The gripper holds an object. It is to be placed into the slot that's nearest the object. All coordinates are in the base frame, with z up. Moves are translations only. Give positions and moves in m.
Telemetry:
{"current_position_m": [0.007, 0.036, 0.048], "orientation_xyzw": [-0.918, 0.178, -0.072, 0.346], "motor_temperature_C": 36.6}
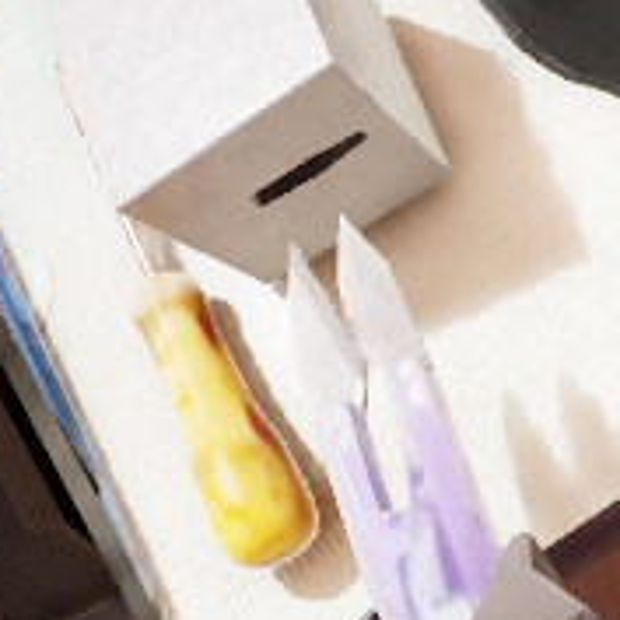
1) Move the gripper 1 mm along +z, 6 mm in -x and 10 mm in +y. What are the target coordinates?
[0.001, 0.046, 0.049]
